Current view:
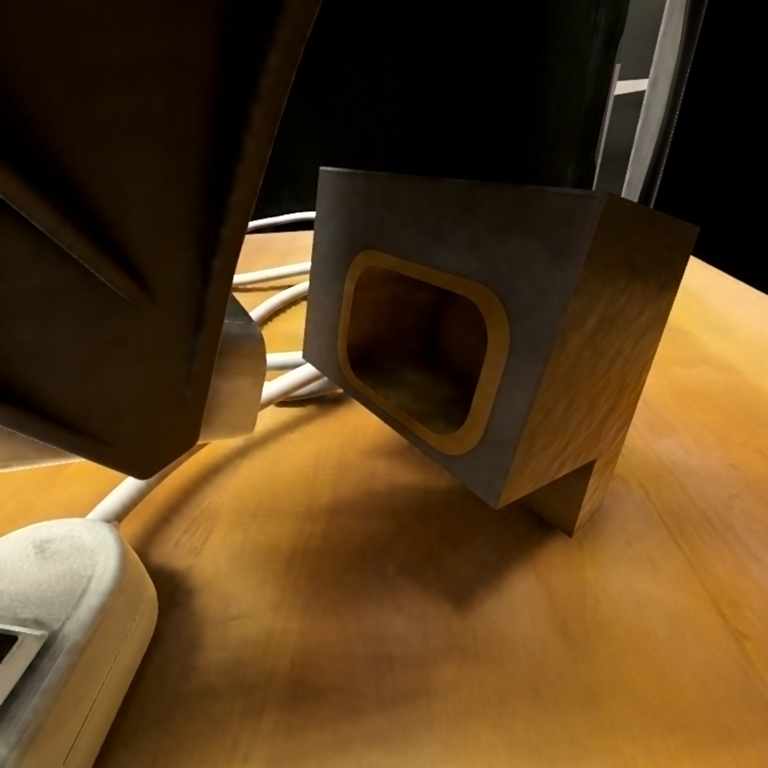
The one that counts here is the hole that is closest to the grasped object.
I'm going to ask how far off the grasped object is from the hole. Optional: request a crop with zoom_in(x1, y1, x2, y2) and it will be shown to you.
zoom_in(140, 150, 590, 600)
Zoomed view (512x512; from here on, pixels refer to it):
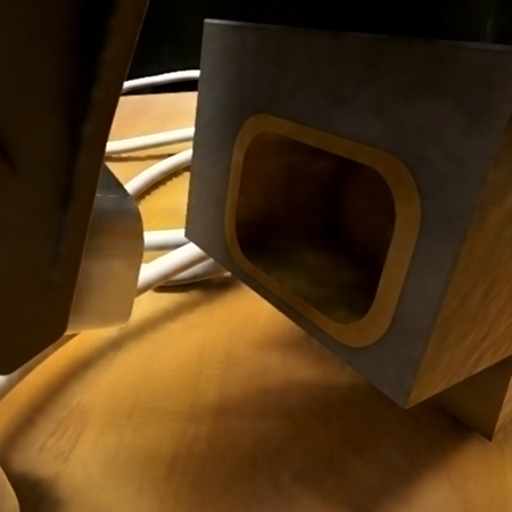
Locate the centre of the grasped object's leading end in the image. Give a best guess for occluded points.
(101, 229)
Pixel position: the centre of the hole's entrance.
(299, 221)
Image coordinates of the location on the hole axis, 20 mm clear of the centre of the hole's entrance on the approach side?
(217, 229)
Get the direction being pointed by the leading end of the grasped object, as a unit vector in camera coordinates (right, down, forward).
[0.77, -0.06, 0.63]
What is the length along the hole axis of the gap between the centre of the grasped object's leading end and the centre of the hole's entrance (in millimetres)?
32.6
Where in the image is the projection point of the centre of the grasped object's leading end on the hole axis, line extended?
(151, 234)
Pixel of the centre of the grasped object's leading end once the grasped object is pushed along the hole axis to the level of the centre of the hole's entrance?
(232, 219)
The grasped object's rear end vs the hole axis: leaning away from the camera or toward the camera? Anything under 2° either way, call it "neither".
neither
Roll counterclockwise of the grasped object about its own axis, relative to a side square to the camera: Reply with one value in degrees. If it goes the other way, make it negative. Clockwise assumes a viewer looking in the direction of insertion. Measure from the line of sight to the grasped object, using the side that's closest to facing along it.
-29
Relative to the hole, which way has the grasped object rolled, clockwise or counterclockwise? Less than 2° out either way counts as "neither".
clockwise
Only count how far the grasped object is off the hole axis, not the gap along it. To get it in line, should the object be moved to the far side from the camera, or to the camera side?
To the camera side, 25.2 mm.
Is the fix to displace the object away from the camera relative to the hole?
No
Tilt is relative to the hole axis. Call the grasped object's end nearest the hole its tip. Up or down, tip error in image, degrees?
Down 4°
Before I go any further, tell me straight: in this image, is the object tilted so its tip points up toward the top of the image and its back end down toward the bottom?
No
